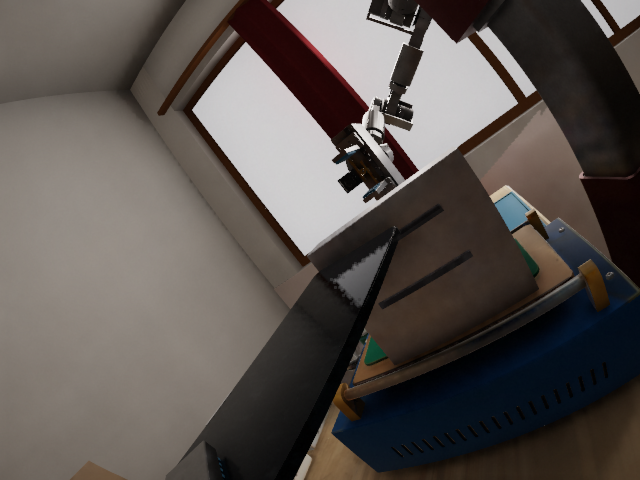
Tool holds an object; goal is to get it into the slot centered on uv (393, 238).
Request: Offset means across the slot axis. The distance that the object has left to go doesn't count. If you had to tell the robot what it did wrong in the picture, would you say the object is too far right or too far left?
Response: I'd say it's too far left.
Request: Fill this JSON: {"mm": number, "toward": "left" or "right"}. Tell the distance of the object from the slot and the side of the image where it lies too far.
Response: {"mm": 20, "toward": "left"}
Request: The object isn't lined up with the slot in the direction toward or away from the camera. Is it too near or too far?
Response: Too far
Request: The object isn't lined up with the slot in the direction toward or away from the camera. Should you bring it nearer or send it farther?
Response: Nearer
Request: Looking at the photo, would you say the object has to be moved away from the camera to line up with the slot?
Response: No
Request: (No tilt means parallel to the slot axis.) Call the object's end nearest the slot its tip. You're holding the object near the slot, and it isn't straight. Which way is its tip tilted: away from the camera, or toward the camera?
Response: toward
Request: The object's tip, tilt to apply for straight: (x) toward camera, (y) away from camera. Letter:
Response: y
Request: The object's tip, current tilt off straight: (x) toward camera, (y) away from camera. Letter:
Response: x
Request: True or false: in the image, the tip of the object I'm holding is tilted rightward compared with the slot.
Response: True
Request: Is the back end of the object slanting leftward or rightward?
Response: It slants leftward.
